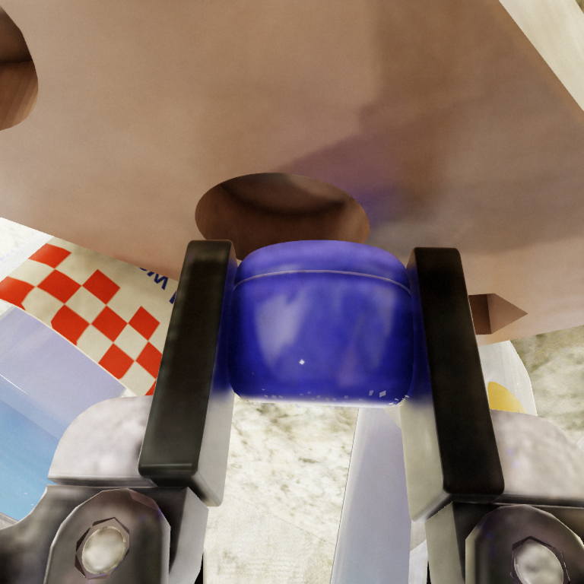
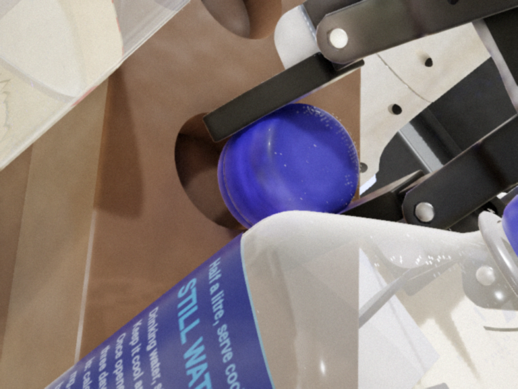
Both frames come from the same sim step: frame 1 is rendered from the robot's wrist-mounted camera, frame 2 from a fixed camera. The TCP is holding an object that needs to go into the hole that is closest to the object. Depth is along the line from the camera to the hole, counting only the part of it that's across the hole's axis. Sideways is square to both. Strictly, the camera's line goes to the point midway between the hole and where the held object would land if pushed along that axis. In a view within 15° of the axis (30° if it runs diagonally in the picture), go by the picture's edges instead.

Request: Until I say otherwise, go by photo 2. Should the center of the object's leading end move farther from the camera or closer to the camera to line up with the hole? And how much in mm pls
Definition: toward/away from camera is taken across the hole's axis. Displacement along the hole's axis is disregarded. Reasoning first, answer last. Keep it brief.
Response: Photo 2: leading end at [264, 183], hole at [225, 170]
Photo 1: leading end at [321, 267], hole at [282, 229]
Let g be the gap along the axis, d the offset away from photo 2's camera, and s the offset downward in photo 2
s ≈ 7.5 mm
In photo 2 it looks 7.0 mm out along the axis: 0.71 g + 0.7 d - 0.01 s = 7.0
In photo 1 it looks 5.9 mm out along the axis: 0.85 g - 0.53 d - 0.06 s = 5.9
Solving: g = 8.4 mm, d = 1.5 mm
Answer: Closer, 1.5 mm
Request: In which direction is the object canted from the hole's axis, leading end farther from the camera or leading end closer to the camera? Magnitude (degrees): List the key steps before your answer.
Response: If it were straight, the object would be seen about 47° from end-on
It's seen about 36° from end-on
Its rear end leans 47 - 36 = 11° closer to the camera, so its leading end points farther from the camera
Answer: Farther, 11°
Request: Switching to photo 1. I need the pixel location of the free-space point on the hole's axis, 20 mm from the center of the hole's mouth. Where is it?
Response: [273, 330]
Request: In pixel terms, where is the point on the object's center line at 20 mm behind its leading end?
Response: [317, 384]
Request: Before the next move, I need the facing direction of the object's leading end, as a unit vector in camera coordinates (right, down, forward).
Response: [0.04, -0.97, 0.25]
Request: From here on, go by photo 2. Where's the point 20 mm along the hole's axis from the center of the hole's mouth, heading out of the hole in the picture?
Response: [276, 142]
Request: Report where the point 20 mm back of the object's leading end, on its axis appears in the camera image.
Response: [309, 160]
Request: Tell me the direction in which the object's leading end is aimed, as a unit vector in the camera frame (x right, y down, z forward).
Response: [-0.53, 0.26, 0.81]
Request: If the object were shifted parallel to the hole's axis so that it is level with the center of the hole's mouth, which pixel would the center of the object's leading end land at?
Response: [243, 194]
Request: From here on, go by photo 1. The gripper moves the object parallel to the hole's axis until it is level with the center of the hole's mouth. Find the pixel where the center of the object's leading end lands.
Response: [323, 226]
